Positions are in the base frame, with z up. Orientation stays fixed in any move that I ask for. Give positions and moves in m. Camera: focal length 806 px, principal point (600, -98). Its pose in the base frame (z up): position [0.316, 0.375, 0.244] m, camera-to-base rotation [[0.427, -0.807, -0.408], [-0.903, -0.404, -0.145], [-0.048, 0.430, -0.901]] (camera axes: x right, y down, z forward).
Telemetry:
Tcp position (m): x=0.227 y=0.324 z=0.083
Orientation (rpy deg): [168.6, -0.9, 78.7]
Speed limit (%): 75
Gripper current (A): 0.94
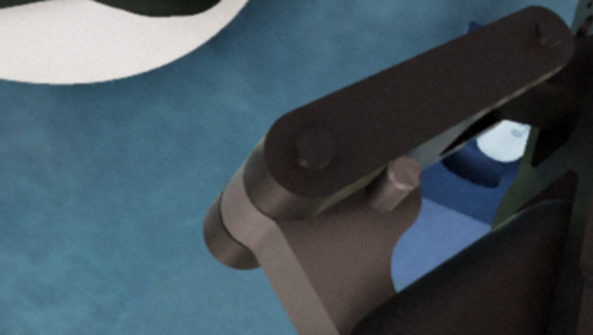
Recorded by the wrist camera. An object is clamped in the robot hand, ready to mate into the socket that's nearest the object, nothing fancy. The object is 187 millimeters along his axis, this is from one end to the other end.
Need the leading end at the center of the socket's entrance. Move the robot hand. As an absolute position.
x=0.225 y=0.327 z=0.088
